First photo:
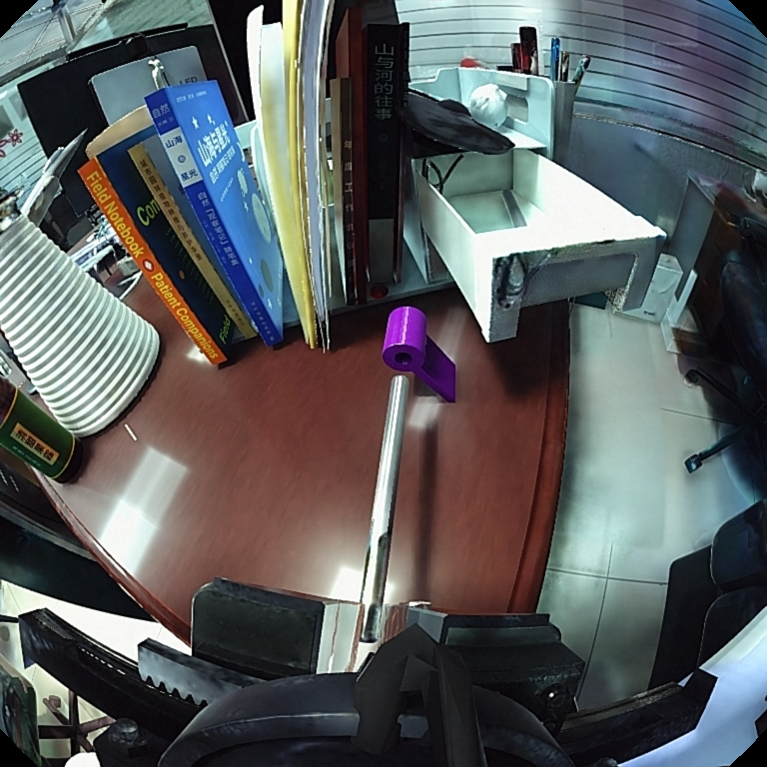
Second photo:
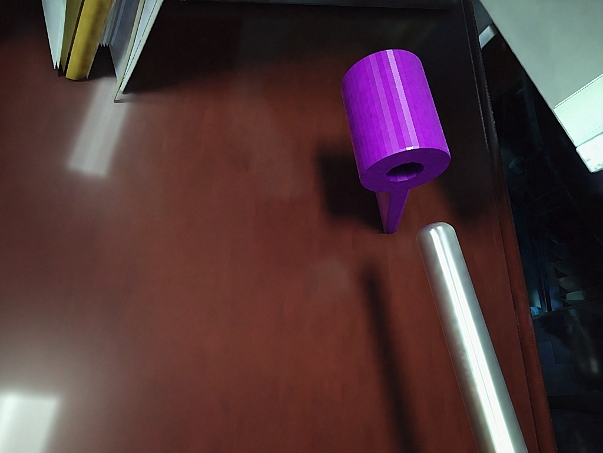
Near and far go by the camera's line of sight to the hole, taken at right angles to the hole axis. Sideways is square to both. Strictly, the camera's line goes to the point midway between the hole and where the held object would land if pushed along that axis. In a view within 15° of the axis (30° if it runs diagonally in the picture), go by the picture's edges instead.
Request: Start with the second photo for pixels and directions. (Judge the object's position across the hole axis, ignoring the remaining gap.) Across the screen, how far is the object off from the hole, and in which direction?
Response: 3.4 mm to the right

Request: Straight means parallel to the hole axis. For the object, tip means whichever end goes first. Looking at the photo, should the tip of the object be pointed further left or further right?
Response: It should be pointed further right.

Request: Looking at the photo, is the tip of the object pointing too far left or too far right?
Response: It's pointing too far left.

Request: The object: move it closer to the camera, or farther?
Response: Farther
